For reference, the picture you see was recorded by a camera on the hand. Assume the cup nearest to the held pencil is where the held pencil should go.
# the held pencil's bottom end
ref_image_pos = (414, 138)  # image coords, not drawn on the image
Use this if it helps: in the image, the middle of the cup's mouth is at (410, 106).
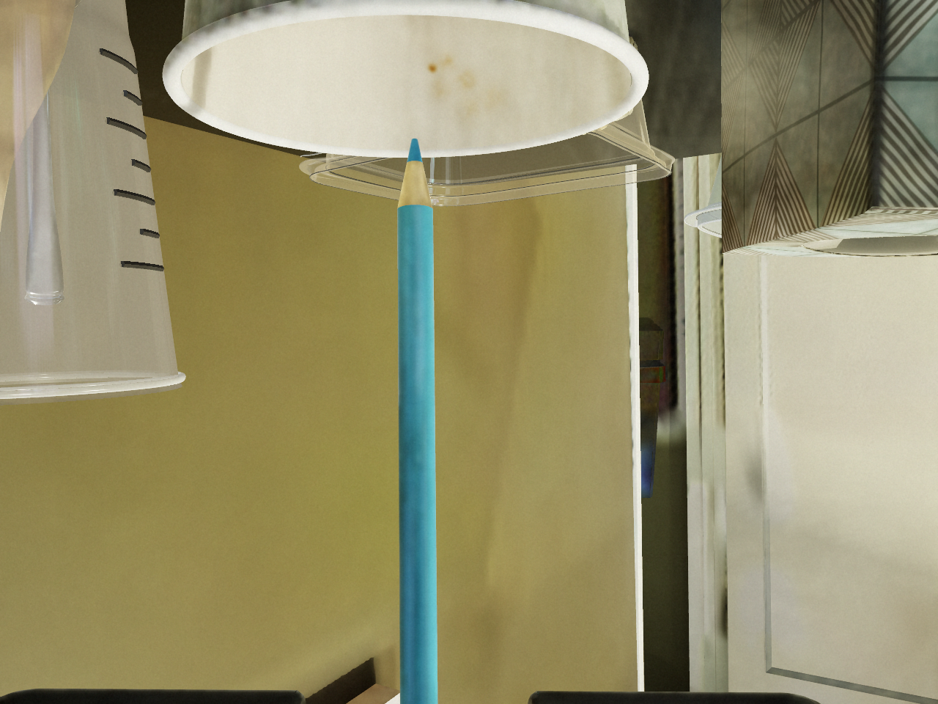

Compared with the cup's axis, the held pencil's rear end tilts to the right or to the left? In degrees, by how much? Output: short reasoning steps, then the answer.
Leading end at (414, 138)
50 mm back along its center line: (416, 388)
If it were straight, that would be at (420, 387)
The difference has a component of 3.7 px to the left
At about 5.06 px/mm, that's 3.7 / 5.06 = 0.7 mm
Its rear end leans asin(0.7 / 50) = 1° that way, so its leading end points to the right
=> 1° left
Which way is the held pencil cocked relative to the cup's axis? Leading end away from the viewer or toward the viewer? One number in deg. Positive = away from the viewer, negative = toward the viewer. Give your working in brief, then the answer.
If it were straight, the held pencil would be seen about 76° from end-on
It's seen about 69° from end-on
Its rear end leans 76 - 69 = 7° toward the viewer, so its leading end points away from the viewer
=> 7
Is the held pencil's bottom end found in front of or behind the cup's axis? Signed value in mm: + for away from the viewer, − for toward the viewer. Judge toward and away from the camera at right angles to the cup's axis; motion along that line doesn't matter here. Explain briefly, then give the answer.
Leading end at (414, 138), cup at (410, 106)
Gap along the axis ≈ 4.7 mm
Pushed straight in, it lands at (414, 114)
Its miss has a component of 8.2 px away from the viewer
Scale that way ≈ 1.47 px/mm
Offset = 8.2 / 1.47 = 5.6 mm
=> 5.6
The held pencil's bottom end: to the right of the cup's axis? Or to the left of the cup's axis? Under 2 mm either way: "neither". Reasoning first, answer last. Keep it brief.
Leading end at (414, 138), cup at (410, 106)
Gap along the axis ≈ 4.7 mm
Pushed straight in, it lands at (414, 114)
Its miss has a component of 3.0 px to the right
Scale that way ≈ 5.11 px/mm
Offset = 3.0 / 5.11 = 0.6 mm
=> neither
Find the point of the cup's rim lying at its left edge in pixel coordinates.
(186, 106)
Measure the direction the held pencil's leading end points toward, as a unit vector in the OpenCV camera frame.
[-0.01, -1.00, 0.09]
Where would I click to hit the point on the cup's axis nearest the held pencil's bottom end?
(411, 130)
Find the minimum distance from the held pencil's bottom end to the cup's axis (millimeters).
5.7
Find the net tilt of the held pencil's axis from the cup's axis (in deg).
7
